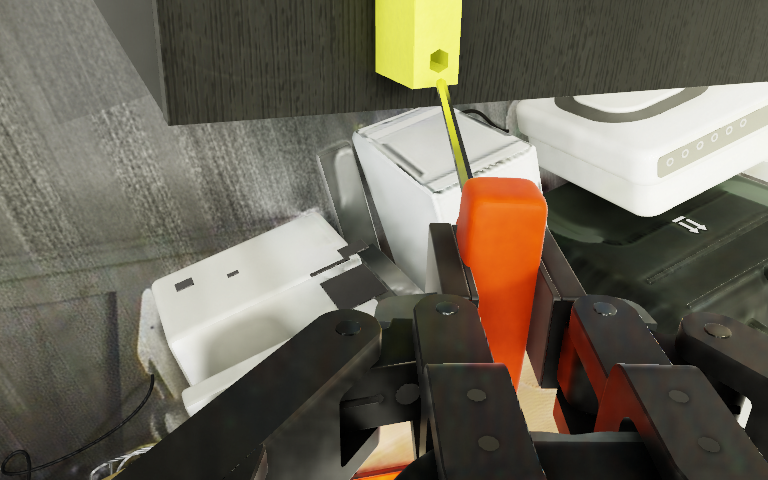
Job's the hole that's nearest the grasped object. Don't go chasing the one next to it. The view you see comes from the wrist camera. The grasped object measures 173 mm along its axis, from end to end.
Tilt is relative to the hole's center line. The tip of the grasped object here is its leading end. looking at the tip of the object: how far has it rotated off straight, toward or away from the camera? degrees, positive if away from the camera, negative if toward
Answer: +22°
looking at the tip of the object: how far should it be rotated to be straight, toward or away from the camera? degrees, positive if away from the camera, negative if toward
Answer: -22°
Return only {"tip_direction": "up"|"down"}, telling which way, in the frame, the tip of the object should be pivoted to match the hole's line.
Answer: {"tip_direction": "down"}
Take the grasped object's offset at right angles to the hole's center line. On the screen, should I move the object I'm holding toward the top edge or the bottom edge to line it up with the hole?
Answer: top
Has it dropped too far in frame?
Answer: Yes
